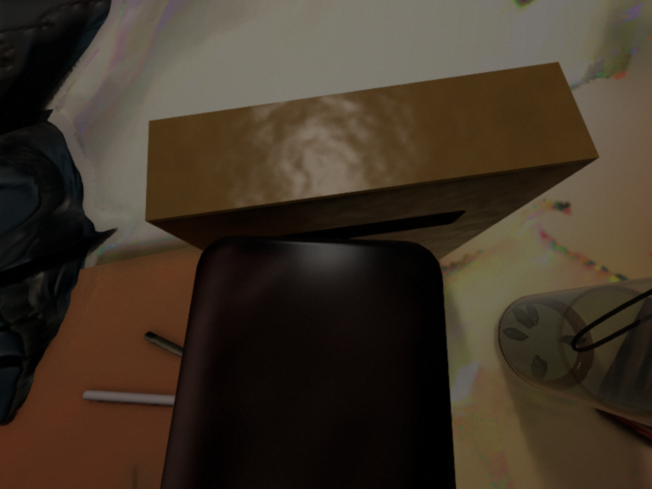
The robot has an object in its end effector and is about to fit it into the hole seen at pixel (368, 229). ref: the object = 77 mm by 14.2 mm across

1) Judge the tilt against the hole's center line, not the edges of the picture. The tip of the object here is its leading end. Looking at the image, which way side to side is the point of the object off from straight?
Right
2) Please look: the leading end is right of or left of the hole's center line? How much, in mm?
left, 18.8 mm
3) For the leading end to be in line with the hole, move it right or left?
right
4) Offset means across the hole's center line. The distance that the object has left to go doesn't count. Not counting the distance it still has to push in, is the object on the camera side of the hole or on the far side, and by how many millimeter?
On the camera side, 28.6 mm.
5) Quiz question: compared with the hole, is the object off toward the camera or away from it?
Toward it
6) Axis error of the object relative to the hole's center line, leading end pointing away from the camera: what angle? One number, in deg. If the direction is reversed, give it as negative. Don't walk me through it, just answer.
1
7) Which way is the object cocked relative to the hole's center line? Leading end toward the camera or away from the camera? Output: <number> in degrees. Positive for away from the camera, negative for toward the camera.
1
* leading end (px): (320, 242)
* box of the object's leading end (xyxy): [217, 232, 423, 250]
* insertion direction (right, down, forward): [-0.13, -0.96, 0.26]
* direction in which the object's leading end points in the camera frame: [0.04, -0.96, 0.27]
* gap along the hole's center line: 10.4 mm
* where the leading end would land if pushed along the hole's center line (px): (316, 213)
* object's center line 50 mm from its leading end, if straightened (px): (341, 404)
